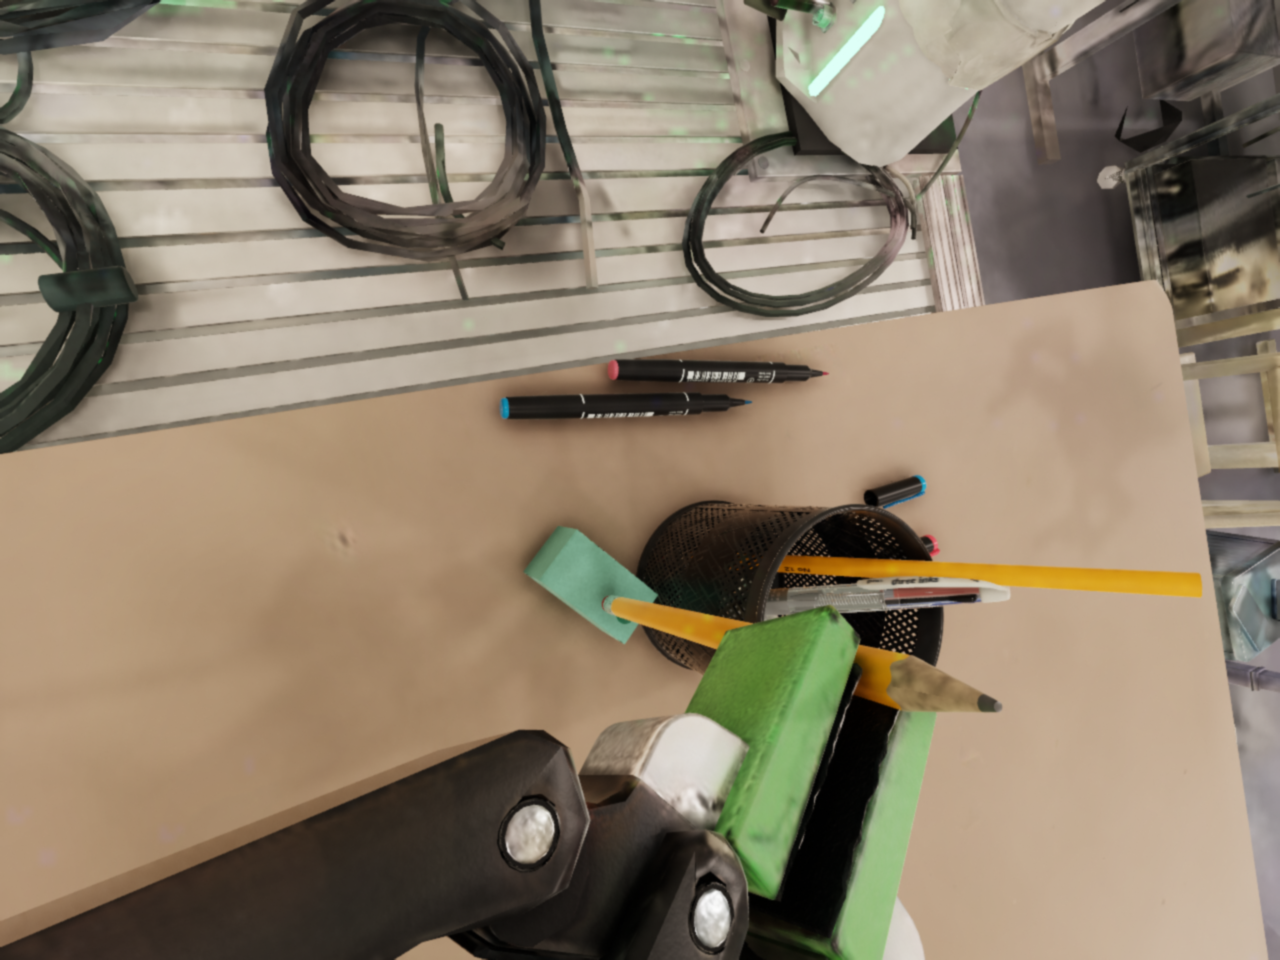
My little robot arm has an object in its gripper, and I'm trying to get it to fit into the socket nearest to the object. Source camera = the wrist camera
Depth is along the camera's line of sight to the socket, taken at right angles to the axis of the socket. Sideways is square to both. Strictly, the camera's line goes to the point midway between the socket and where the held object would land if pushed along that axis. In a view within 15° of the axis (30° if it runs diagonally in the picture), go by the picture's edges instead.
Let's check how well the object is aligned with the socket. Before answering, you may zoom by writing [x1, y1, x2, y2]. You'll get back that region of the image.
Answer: [560, 550, 660, 650]
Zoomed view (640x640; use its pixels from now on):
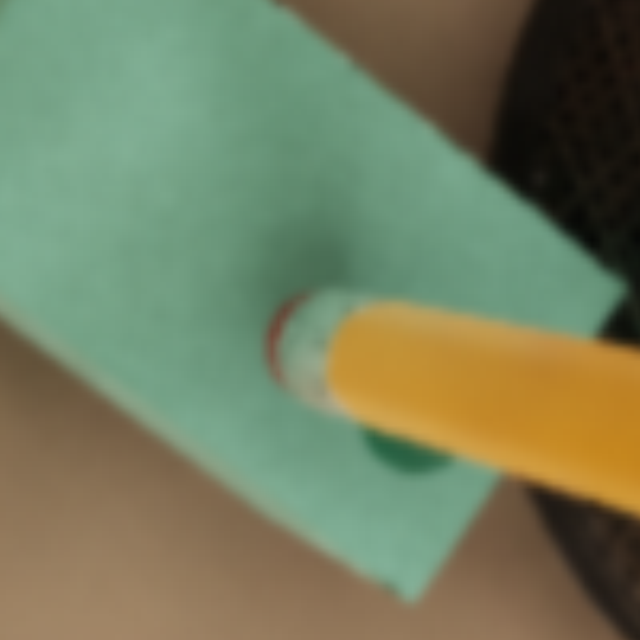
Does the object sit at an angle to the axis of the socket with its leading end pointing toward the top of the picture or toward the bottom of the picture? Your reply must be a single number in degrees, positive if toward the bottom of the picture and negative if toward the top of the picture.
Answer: 3
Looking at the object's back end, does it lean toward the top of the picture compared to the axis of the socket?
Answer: Yes
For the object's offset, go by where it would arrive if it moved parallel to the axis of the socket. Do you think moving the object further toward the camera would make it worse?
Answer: Yes
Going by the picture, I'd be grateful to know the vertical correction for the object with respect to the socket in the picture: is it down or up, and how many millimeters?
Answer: Down, 0.7 mm
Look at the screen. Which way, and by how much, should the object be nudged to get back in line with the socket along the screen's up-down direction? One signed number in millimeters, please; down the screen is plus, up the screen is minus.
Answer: +0.7 mm
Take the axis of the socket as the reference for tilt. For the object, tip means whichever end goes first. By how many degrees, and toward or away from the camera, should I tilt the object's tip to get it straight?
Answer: 9 degrees, toward the camera.
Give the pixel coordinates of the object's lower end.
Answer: [315, 345]
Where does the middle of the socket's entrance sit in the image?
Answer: [420, 408]
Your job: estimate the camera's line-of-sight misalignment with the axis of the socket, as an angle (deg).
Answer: 25 deg
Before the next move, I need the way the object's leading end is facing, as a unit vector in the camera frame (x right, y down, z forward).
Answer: [-0.29, 0.13, 0.95]
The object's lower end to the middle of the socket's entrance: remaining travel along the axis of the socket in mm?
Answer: 2.1 mm
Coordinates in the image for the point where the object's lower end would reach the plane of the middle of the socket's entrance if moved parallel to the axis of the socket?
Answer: [303, 339]
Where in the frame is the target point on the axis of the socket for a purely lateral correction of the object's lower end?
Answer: [433, 414]
